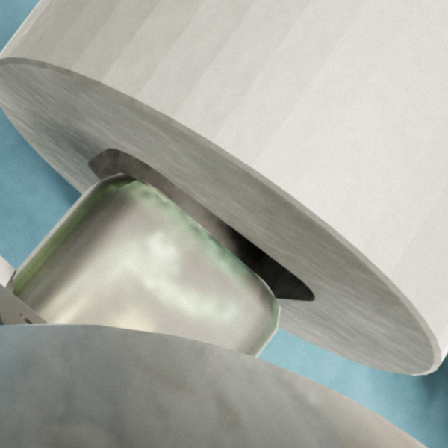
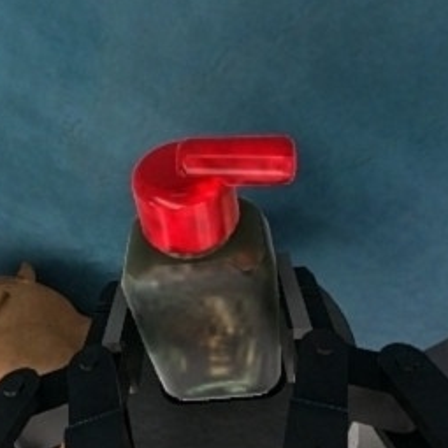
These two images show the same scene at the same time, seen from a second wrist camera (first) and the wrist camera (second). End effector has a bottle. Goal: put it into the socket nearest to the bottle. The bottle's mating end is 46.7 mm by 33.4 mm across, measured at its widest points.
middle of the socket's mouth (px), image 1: [195, 228]
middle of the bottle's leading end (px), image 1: [191, 240]
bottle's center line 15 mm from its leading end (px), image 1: [146, 296]
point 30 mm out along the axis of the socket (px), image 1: [115, 346]
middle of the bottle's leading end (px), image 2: [221, 358]
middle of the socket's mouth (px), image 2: [221, 354]
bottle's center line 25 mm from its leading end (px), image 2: [213, 324]
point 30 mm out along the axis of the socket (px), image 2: [206, 313]
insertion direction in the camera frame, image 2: [0.22, 0.75, 0.62]
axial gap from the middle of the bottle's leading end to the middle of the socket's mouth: 3.4 mm
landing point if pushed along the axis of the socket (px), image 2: [222, 362]
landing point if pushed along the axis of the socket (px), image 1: [200, 226]
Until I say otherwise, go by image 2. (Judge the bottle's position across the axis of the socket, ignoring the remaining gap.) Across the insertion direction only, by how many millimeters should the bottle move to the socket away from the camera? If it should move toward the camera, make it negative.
+3.7 mm
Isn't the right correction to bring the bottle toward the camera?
No
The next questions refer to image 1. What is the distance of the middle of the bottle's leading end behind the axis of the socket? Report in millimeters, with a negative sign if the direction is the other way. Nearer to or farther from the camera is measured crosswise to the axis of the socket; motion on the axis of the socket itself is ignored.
-3.8
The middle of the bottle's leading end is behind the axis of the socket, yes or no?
no
